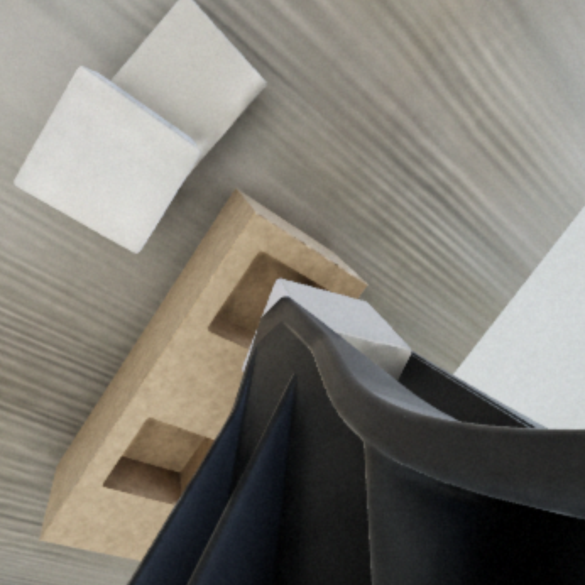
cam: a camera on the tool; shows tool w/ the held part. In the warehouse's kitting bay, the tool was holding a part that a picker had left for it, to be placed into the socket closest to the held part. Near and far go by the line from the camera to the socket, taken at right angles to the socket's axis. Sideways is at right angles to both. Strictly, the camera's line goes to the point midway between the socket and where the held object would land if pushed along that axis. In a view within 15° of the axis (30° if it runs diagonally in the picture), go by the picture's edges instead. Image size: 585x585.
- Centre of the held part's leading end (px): (305, 335)
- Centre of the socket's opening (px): (272, 311)
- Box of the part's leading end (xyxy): [241, 275, 369, 387]
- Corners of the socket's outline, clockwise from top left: (260, 248), (335, 294), (283, 366), (205, 329)
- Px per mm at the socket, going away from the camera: 2.8
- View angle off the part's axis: 32°
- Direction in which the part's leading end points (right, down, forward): [-0.28, -0.39, 0.87]
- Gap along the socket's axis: 17.9 mm
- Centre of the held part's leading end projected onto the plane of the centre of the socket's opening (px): (289, 310)
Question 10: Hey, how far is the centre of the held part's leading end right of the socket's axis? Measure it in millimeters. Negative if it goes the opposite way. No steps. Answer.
5.0
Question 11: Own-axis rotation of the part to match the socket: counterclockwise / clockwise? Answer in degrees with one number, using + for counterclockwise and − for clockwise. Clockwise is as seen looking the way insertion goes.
-14
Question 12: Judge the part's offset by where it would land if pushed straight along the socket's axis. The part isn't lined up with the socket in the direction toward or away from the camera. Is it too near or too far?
Too far
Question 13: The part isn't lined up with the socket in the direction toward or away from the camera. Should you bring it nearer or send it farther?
Nearer
